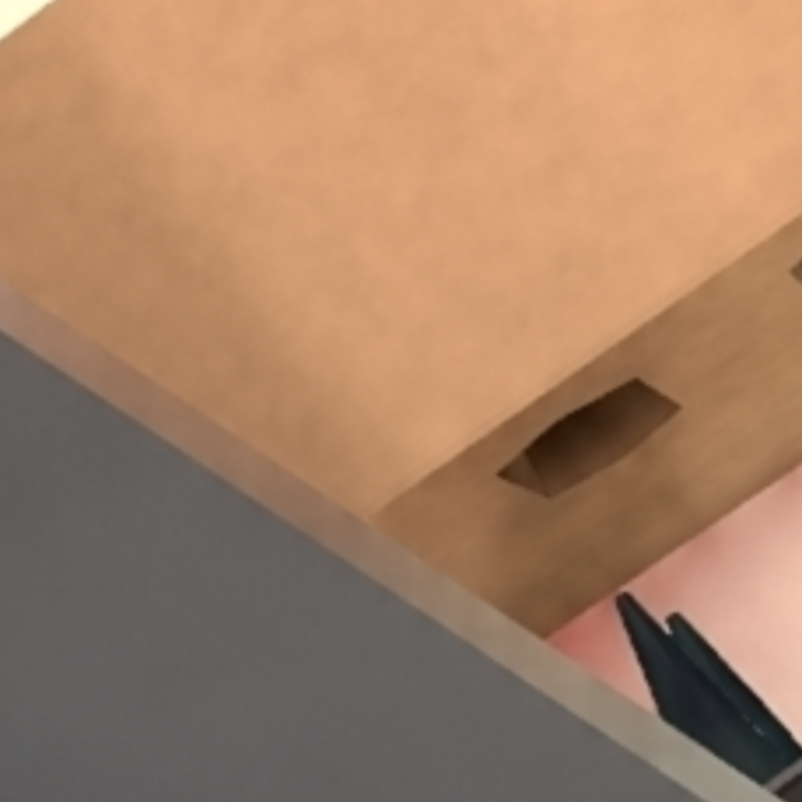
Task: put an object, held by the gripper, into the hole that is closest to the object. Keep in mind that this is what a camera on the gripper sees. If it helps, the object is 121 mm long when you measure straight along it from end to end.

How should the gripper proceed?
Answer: Move the object 2 mm right and 3 mm away from the camera. Then guide it straight in.
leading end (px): (646, 605)
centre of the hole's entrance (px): (590, 440)
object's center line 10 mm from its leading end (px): (730, 739)
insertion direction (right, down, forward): [-0.51, -0.82, 0.25]
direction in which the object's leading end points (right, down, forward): [-0.53, -0.82, 0.24]
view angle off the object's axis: 75°
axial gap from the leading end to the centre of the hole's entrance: 12 mm
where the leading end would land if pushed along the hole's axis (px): (551, 446)
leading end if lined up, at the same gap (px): (685, 595)
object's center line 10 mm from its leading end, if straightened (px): (728, 740)
